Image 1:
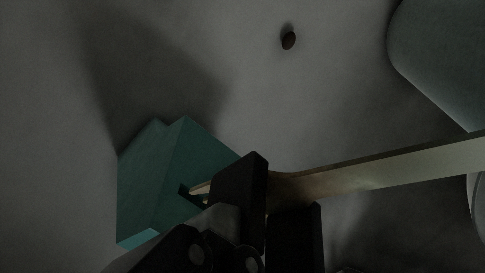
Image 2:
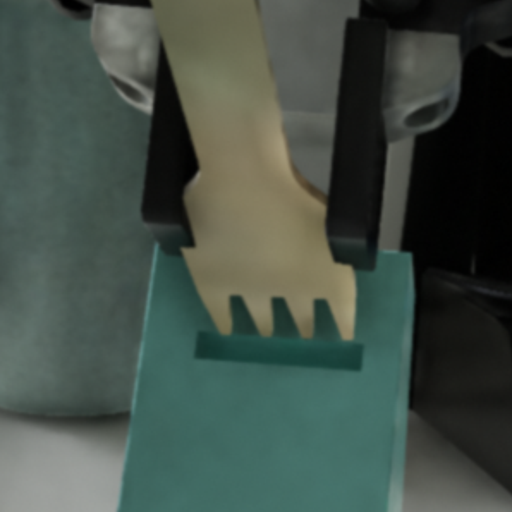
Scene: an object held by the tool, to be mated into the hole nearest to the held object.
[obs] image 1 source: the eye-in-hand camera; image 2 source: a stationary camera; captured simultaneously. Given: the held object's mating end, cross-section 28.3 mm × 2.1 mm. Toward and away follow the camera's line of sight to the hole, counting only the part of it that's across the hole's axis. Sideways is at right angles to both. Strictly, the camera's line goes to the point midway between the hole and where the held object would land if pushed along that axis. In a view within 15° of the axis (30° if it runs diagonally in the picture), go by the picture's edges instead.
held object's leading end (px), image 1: [211, 205]
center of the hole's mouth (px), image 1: [207, 206]
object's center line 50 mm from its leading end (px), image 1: [306, 186]
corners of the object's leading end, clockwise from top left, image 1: [189, 188], [232, 216], [231, 221], [187, 192]
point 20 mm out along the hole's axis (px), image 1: [240, 191]
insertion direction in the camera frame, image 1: [-0.70, 0.40, 0.59]
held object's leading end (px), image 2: [287, 332]
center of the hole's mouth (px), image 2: [279, 351]
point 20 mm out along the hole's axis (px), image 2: [266, 313]
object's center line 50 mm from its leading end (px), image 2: [247, 167]
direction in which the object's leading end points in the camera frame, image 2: [-0.04, 0.44, 0.90]
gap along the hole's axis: 5.0 mm
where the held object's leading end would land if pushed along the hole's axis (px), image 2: [290, 341]
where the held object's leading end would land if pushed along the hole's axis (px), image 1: [203, 208]
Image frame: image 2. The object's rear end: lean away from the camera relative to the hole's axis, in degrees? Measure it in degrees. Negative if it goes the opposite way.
10.6
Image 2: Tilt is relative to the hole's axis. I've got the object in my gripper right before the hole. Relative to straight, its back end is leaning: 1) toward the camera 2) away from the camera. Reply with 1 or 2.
2
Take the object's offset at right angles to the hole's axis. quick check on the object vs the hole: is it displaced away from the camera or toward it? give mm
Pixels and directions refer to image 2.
away from the camera, 1.2 mm
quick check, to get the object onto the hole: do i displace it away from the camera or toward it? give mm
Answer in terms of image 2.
toward the camera, 1.2 mm
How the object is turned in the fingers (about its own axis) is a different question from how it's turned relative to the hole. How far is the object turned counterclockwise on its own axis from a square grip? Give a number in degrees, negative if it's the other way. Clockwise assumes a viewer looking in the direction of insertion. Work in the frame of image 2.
1.3
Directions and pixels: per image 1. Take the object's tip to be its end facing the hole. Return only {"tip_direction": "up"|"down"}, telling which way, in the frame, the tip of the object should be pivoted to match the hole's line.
{"tip_direction": "down"}
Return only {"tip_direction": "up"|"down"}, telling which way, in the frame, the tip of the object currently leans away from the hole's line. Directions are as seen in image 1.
{"tip_direction": "up"}
